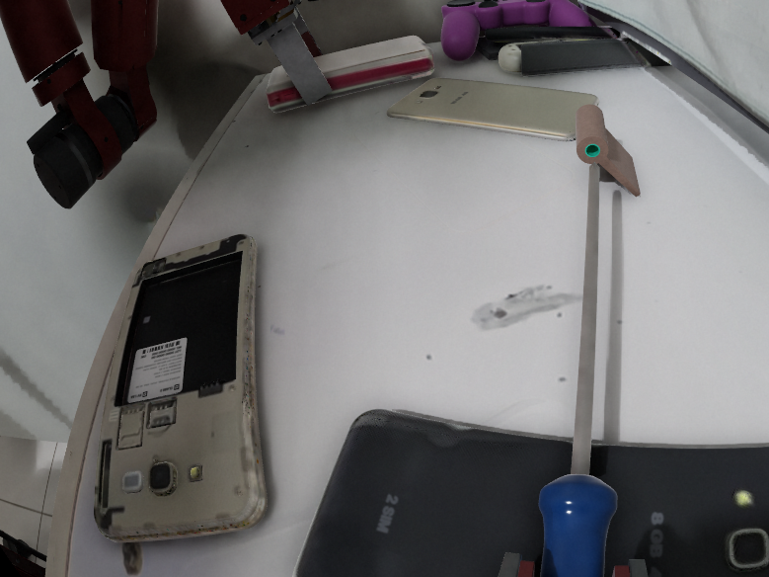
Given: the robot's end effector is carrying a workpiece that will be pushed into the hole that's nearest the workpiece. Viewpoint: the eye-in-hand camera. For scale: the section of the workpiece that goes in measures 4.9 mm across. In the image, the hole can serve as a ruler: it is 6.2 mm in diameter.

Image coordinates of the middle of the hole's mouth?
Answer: (592,150)
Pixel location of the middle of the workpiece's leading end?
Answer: (594,162)
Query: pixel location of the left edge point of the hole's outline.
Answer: (586,151)
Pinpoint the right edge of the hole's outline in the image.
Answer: (598,149)
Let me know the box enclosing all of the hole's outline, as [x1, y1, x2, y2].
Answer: [586, 145, 598, 156]
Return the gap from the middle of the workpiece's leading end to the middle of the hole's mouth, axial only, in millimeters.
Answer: 12.3
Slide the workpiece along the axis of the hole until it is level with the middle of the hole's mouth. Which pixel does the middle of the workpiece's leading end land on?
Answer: (593,149)
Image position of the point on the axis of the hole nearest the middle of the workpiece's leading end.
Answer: (593,163)
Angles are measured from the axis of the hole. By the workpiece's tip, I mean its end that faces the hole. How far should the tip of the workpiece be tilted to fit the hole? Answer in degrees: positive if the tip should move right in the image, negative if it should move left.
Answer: -4°
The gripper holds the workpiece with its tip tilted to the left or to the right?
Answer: The tip is tilted to the right.
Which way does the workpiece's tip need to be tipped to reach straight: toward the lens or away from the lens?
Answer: Away from the lens, by 3°.
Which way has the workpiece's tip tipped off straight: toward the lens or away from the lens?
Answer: Toward the lens, by 3°.
